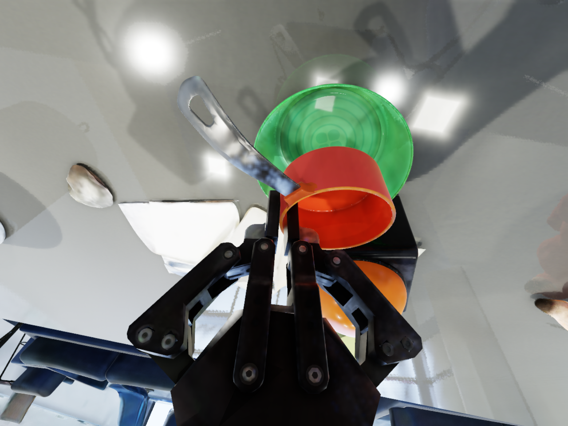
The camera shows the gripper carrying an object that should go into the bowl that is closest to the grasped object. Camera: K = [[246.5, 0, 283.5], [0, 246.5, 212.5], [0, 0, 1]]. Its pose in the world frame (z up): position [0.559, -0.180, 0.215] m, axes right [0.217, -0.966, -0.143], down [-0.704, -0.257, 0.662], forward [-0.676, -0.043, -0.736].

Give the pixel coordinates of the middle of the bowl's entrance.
(328, 168)
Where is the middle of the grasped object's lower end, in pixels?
(326, 181)
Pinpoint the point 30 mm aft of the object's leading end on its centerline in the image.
(331, 216)
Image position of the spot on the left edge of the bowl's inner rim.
(254, 169)
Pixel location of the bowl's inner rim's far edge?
(326, 223)
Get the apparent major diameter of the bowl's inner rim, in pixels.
156 px
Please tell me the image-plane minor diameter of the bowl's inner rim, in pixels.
136 px
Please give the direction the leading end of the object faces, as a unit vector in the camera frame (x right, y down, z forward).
[-0.02, -0.83, 0.55]
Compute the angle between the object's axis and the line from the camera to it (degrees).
50°
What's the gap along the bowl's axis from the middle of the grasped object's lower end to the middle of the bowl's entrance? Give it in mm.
15.4 mm
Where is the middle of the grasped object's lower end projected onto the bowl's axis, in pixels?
(327, 180)
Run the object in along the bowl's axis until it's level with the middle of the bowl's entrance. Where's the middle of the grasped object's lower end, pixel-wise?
(326, 169)
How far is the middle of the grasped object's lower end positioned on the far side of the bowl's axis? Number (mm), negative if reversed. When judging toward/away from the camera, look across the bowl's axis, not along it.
1.0
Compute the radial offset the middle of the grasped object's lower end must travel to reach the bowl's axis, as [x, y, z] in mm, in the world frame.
[1.2, -0.5, 0.0]
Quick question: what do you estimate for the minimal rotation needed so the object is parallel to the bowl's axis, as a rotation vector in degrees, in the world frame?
[-12, 12, 0]
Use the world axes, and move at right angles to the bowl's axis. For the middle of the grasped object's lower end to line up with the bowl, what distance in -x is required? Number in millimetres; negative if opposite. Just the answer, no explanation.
-1.2
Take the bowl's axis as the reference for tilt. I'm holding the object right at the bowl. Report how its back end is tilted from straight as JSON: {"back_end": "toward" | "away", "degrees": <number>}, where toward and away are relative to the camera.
{"back_end": "away", "degrees": 15}
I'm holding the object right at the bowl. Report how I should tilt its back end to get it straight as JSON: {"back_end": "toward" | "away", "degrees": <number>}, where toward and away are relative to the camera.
{"back_end": "toward", "degrees": 15}
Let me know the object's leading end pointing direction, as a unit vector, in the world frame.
[0.21, 0.21, -0.95]
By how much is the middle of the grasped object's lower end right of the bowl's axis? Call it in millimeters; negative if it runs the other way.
-0.8
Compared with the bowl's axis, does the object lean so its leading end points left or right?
Left
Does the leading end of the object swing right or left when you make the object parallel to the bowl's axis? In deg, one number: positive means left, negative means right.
-8
